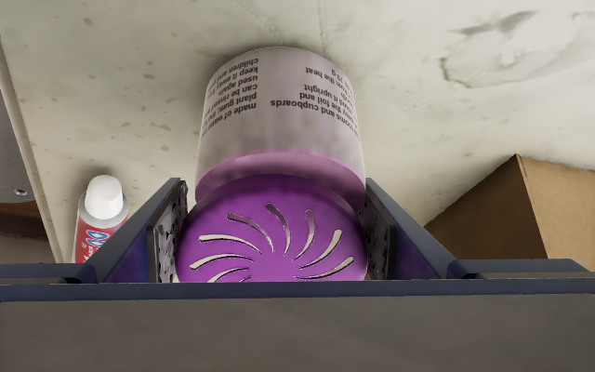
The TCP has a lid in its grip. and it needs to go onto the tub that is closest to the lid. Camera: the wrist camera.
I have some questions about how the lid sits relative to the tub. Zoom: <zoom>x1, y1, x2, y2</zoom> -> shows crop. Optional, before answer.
<zoom>120, 22, 470, 372</zoom>
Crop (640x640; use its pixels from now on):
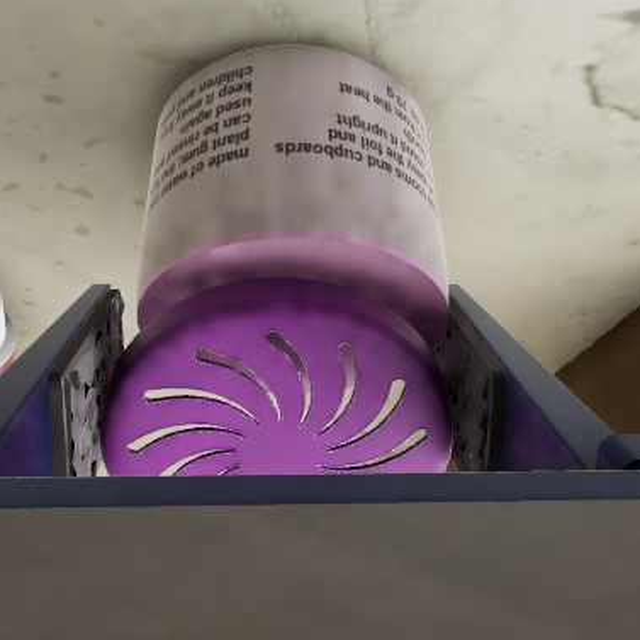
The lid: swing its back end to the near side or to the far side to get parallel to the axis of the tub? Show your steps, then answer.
If it were straight, the lid would be seen about 67° from end-on
It's seen about 41° from end-on
Its back end leans 67 - 41 = 26° to the near side, so its leading end points to the far side
=> far side
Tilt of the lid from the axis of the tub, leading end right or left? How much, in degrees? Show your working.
Leading end at (278, 423)
10 mm back along its center line: (279, 461)
If it were straight, that would be at (278, 475)
The difference has a component of 0.9 px right
At about 5.71 px/mm, that's 0.9 / 5.71 = 0.2 mm
Its back end leans asin(0.2 / 10) = 1° that way, so its leading end points left
=> left, 1°
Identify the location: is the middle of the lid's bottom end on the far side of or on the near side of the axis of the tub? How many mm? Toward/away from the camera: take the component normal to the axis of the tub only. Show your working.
Leading end at (278, 423), tub at (293, 327)
Gap along the axis ≈ 15.1 mm
Pushed straight on, it lands at (278, 350)
Its miss has a component of 22.8 px to the far side
Scale that way ≈ 2.57 px/mm
Offset = 22.8 / 2.57 = 8.9 mm
=> far side, 8.9 mm
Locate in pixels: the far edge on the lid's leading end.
(280, 541)
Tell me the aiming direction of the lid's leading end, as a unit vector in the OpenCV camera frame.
[-0.05, -0.54, 0.84]
